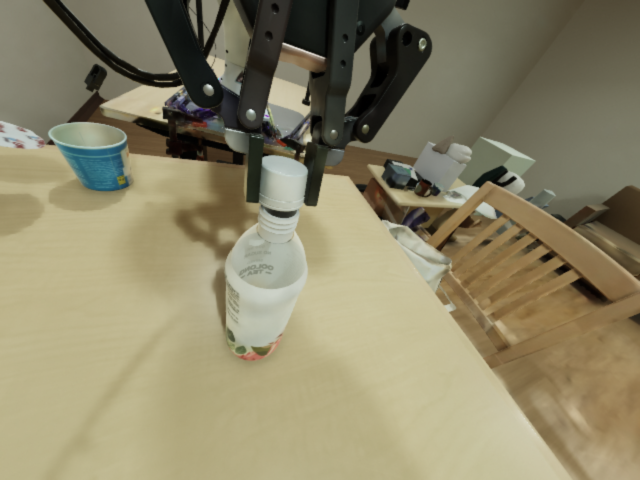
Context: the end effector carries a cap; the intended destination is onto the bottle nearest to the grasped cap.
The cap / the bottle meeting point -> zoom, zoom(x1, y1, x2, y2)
zoom(230, 150, 330, 250)
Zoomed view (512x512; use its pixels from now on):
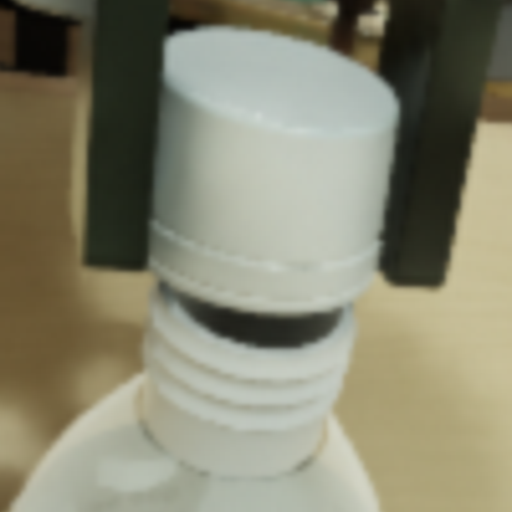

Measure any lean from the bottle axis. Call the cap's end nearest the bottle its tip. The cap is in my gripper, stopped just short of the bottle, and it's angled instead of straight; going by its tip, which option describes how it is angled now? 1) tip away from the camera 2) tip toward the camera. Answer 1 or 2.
2

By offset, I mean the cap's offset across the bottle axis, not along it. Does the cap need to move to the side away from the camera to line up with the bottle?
No

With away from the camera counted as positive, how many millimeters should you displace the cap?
-6.8 mm

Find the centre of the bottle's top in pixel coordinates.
(258, 293)

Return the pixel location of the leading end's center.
(251, 247)

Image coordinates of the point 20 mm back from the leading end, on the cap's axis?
(275, 100)

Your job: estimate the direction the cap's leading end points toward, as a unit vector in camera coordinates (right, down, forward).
[-0.26, 0.77, 0.59]

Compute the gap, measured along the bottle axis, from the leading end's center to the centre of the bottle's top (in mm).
2.1 mm

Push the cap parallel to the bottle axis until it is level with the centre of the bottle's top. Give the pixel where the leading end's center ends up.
(249, 260)

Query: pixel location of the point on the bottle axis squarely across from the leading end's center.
(261, 280)
